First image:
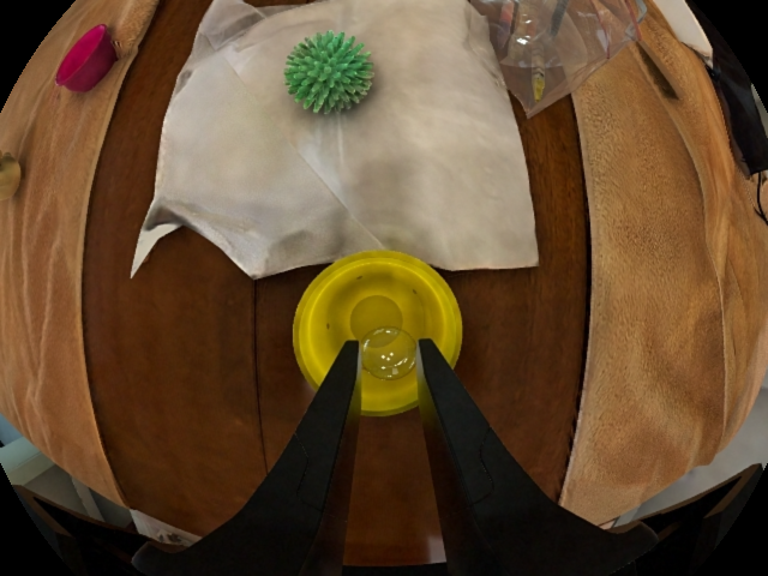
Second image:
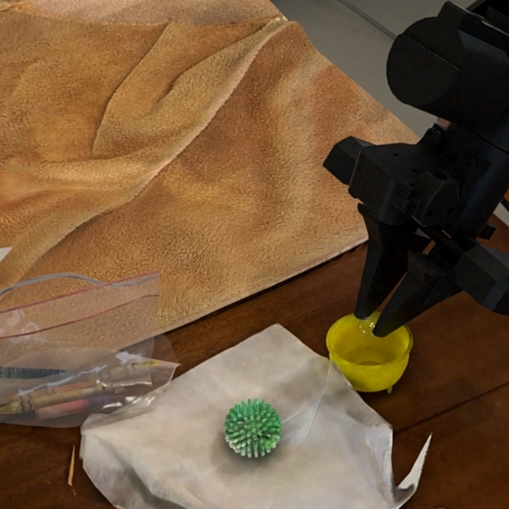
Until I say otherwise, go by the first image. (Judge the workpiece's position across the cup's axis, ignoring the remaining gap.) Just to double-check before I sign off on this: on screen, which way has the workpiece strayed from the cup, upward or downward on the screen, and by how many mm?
Downward, 3.2 mm
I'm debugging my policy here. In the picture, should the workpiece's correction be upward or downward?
Upward
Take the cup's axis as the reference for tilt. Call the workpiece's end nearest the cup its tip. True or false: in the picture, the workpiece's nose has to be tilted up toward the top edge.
False
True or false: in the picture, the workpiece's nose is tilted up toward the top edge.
True
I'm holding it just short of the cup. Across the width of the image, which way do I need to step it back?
To the left.
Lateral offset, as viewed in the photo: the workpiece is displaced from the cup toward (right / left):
Right
